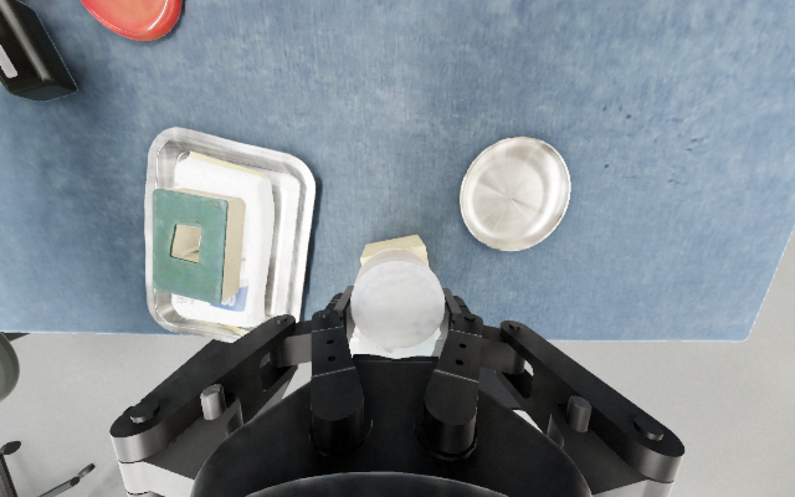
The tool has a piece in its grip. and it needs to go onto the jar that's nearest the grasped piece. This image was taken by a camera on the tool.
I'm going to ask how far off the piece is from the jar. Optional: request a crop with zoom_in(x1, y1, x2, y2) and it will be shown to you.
zoom_in(230, 170, 530, 470)
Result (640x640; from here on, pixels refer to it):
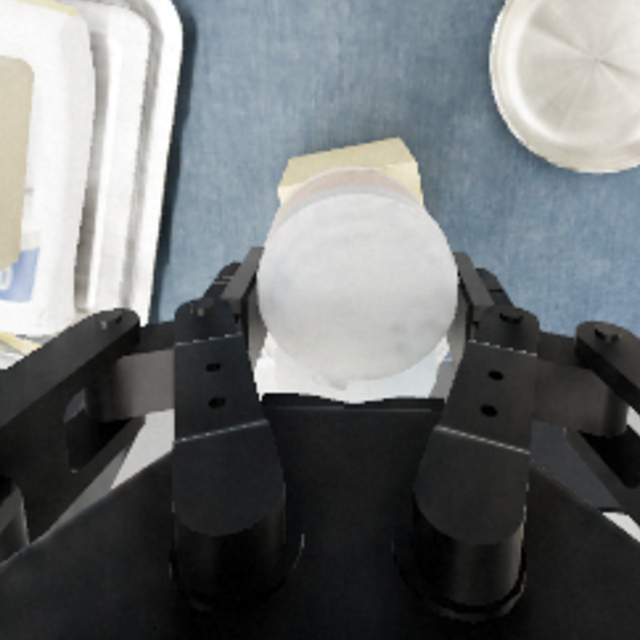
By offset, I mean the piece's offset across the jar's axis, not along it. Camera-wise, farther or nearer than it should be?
Nearer
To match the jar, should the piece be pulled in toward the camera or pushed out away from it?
Pushed out
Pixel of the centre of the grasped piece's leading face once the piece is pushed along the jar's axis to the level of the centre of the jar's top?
(357, 272)
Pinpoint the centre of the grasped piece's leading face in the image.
(357, 275)
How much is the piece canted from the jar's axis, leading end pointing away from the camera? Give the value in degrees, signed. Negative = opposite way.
1
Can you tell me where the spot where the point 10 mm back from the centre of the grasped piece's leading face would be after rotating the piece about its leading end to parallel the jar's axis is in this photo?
(359, 293)
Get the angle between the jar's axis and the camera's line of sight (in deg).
35°
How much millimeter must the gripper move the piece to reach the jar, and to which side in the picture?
2.5 mm to the left
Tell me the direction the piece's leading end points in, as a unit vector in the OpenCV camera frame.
[0.01, -0.22, 0.97]
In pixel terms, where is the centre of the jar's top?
(356, 367)
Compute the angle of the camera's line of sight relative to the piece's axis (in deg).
25°
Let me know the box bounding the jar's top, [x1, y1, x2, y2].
[273, 291, 438, 437]
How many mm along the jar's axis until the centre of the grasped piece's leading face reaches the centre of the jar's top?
2.3 mm
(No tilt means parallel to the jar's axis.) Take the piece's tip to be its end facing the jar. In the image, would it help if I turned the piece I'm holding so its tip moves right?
No
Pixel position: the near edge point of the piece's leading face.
(350, 184)
